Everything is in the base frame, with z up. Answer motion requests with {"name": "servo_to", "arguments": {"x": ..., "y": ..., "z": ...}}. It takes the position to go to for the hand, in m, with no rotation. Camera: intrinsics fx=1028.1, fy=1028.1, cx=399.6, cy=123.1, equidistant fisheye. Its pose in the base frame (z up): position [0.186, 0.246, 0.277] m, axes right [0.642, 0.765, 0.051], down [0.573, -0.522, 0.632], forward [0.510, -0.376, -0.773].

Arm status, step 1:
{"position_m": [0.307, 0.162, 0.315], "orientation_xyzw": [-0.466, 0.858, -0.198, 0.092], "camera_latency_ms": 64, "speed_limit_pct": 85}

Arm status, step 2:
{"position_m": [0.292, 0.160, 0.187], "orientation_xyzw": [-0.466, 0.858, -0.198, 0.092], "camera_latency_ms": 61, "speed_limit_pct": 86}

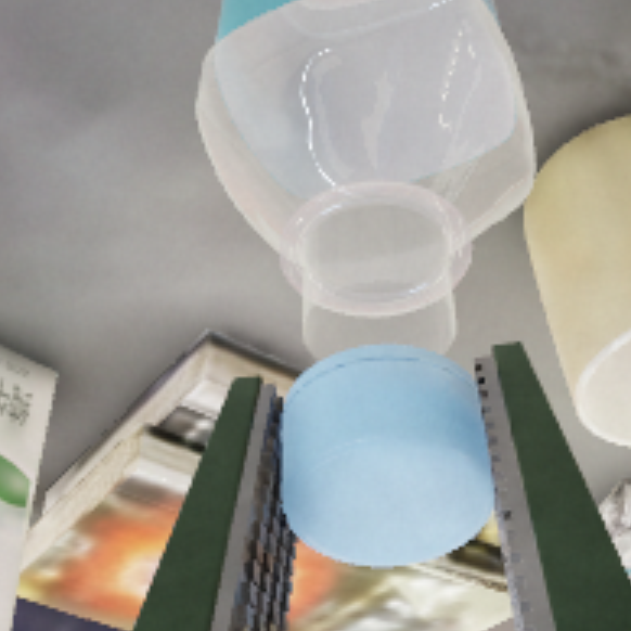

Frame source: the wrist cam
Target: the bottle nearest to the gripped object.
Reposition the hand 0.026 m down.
{"name": "servo_to", "arguments": {"x": 0.292, "y": 0.160, "z": 0.161}}
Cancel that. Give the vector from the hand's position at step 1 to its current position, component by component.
[-0.015, -0.002, -0.128]
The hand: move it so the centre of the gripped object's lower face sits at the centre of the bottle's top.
{"name": "servo_to", "arguments": {"x": 0.289, "y": 0.162, "z": 0.156}}
